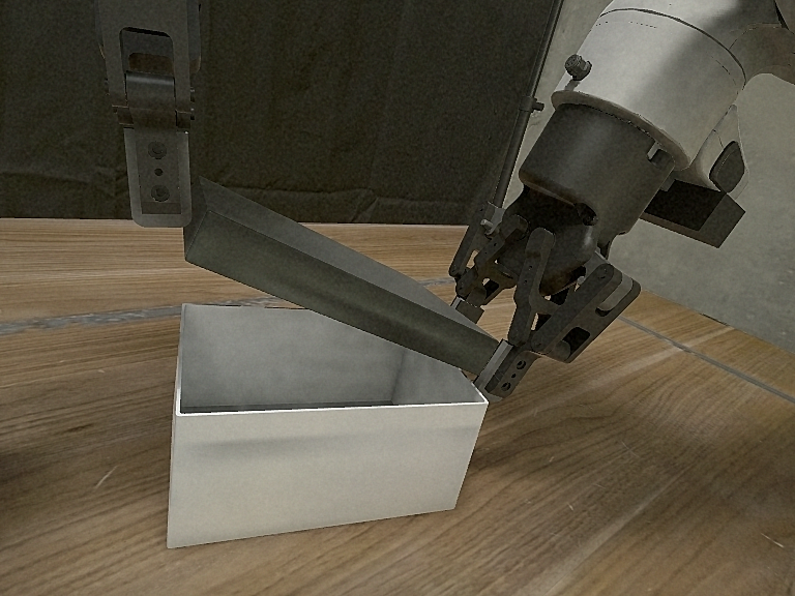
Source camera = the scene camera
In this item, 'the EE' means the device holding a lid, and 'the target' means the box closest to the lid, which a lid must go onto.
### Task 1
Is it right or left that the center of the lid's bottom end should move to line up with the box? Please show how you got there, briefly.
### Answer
Bottom at [326, 290], box at [328, 350]
Gap along the axis ≈ 34.4 mm
Pushed straight on, it lands at [317, 343]
Its miss has a component of 12.7 px left
Scale that way ≈ 1.73 px/mm
Offset = 12.7 / 1.73 = 7.3 mm
=> Right
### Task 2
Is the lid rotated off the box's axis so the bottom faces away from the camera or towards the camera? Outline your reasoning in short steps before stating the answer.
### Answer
If it were straight, the lid would be seen about 67° from end-on
It's seen about 80° from end-on
Its top leans 80 - 67 = 13° away from the camera, so its bottom points towards the camera
=> Towards
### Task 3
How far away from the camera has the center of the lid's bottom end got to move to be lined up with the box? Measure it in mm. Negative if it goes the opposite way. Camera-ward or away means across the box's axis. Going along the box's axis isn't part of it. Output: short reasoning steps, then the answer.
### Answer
Bottom at [326, 290], box at [328, 350]
Gap along the axis ≈ 34.4 mm
Pushed straight on, it lands at [317, 343]
Its miss has a component of 5.6 px away from the camera
Scale that way ≈ 0.84 px/mm
Offset = 5.6 / 0.84 = 6.7 mm
=> -6.7
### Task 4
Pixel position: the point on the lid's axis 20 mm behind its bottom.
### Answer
[343, 258]
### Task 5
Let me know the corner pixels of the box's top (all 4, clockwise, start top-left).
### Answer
[181, 302], [415, 313], [490, 404], [175, 416]
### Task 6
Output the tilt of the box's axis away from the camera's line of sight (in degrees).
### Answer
61°
